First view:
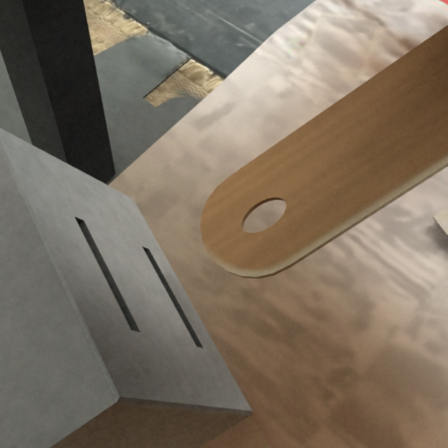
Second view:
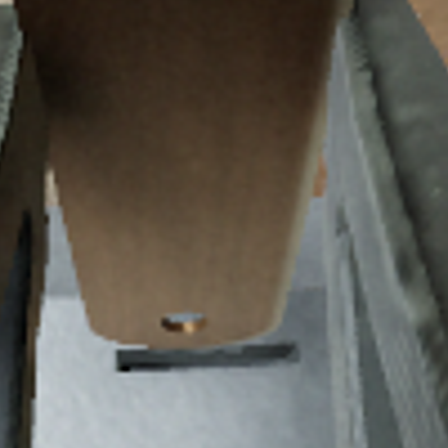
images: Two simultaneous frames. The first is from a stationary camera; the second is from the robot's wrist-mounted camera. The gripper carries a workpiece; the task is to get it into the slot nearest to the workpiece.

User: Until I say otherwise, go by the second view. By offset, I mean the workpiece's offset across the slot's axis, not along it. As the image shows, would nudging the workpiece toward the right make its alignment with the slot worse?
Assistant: No

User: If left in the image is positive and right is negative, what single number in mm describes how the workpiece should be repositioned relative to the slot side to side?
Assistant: -3 mm

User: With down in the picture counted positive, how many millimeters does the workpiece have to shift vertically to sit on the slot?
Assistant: 1 mm

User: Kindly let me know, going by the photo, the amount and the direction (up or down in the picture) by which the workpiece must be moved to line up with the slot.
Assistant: Down, 1 mm

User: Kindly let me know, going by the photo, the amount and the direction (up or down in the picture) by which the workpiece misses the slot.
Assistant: Up, 1 mm

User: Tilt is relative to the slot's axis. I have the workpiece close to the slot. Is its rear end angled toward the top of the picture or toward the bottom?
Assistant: Top

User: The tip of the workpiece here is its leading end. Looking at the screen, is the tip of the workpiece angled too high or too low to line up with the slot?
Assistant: Too low
